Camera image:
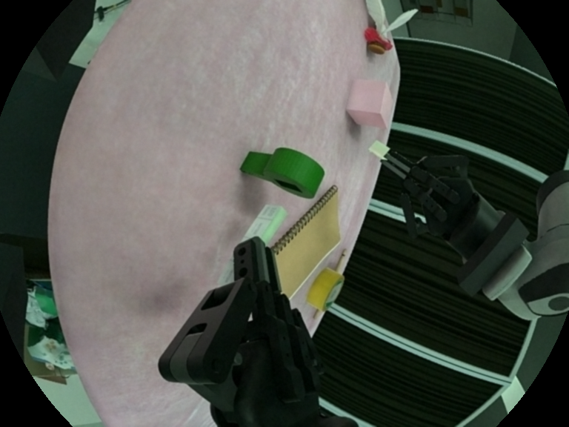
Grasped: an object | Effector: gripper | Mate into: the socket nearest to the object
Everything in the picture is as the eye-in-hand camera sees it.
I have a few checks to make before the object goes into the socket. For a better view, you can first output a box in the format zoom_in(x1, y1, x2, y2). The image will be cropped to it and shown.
zoom_in(220, 150, 330, 260)
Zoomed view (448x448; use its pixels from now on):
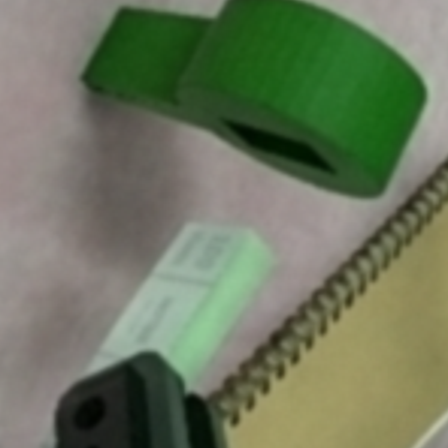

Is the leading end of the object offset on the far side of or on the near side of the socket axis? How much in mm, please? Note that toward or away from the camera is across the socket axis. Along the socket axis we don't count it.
Can't tell exactly from this view: probably between 5.0 mm to the near side and 7.0 mm to the far side. A closer look or another angle would help.

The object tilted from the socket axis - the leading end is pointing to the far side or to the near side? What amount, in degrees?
17° to the far side

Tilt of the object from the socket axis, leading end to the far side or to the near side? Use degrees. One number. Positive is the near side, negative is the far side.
-17

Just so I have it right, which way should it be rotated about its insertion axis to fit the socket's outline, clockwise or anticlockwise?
Clockwise

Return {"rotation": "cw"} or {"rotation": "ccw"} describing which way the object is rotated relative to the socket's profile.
{"rotation": "ccw"}
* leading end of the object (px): [231, 240]
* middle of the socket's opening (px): [277, 145]
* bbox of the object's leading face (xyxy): [187, 222, 276, 259]
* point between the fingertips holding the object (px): [144, 429]
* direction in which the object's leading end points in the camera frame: [0.48, -0.79, 0.38]
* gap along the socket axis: 21.3 mm
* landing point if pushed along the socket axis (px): [277, 149]
